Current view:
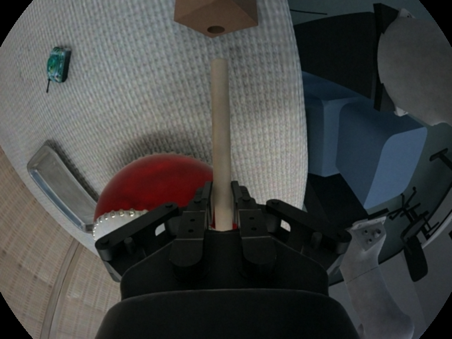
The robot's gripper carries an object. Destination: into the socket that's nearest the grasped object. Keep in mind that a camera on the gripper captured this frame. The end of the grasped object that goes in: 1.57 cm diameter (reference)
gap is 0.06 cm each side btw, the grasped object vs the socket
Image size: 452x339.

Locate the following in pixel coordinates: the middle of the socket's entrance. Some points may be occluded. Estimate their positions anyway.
[215, 29]

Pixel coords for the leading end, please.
[219, 60]

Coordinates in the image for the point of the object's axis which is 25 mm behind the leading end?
[219, 85]

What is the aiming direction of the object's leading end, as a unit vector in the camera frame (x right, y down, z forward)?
[-0.03, -0.99, -0.12]

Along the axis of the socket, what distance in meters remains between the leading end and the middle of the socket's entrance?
0.035 m

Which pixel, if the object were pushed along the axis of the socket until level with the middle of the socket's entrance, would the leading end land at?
[218, 29]

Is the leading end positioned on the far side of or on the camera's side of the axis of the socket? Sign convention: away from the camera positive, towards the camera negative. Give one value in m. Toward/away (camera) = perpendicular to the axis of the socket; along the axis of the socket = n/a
-0.001

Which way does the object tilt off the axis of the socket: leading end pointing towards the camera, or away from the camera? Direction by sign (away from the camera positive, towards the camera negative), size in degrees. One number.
9

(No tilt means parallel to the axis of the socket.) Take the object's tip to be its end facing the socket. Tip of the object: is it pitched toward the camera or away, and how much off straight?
Away, 9°

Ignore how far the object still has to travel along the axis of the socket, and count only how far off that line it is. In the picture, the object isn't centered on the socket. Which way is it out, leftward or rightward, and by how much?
Rightward, 3 mm

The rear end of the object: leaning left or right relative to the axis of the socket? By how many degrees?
0 deg
